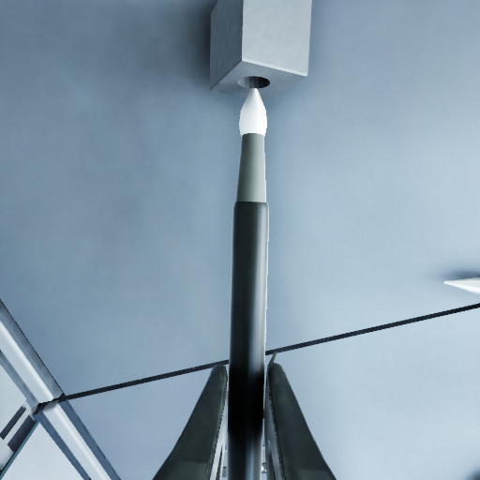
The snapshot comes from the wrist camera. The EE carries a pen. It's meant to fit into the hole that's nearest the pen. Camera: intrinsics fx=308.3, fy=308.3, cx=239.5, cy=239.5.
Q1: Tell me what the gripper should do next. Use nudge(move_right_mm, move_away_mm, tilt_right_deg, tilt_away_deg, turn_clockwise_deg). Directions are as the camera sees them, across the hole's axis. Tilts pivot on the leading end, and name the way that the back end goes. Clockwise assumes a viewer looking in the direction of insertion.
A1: nudge(-0.1, 0.2, -1, 4, 0)
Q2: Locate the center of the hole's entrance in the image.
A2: (254, 82)
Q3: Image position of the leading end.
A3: (253, 89)
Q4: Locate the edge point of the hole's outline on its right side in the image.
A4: (270, 83)
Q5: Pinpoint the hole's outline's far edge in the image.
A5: (253, 88)
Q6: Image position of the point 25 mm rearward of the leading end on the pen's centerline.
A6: (251, 178)
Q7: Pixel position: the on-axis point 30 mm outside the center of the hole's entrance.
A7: (250, 189)
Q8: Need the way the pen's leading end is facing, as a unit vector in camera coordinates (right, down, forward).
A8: [0.02, -1.00, -0.06]
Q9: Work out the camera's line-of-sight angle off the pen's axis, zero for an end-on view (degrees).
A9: 67
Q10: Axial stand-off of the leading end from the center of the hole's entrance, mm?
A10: 2 mm
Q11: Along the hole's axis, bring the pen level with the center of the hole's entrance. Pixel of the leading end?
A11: (254, 82)
